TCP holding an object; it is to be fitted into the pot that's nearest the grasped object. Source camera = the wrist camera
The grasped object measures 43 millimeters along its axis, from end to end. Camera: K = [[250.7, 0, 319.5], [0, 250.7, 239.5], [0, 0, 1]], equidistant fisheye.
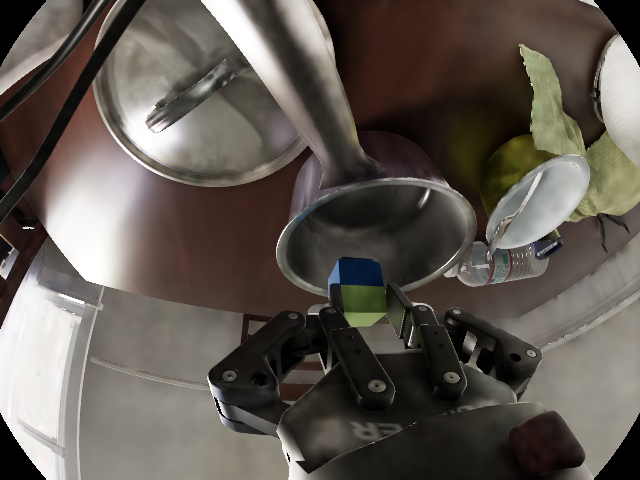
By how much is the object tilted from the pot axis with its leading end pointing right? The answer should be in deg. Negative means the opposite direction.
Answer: 1
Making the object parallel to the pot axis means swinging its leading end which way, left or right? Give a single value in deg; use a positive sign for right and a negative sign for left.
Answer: -1
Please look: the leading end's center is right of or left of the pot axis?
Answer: Left
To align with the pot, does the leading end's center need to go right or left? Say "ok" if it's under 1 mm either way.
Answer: Right
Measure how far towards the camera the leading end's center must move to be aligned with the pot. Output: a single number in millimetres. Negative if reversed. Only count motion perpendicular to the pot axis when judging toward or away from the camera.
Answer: 4.5
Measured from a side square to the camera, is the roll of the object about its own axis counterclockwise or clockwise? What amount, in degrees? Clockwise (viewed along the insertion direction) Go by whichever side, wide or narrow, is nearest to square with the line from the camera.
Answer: 21 degrees clockwise
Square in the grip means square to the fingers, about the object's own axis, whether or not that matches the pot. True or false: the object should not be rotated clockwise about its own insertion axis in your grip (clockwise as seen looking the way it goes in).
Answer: True
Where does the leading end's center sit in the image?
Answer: [352, 266]
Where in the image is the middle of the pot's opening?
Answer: [379, 256]
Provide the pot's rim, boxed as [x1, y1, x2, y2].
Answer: [285, 185, 467, 294]
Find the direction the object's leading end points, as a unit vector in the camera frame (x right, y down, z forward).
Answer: [-0.03, -0.81, 0.58]
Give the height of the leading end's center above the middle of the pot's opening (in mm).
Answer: 2.3
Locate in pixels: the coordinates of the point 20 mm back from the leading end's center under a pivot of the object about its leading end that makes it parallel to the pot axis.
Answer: [355, 290]
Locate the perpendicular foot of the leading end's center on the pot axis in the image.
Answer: [380, 258]
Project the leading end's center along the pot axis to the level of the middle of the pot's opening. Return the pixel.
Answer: [352, 263]
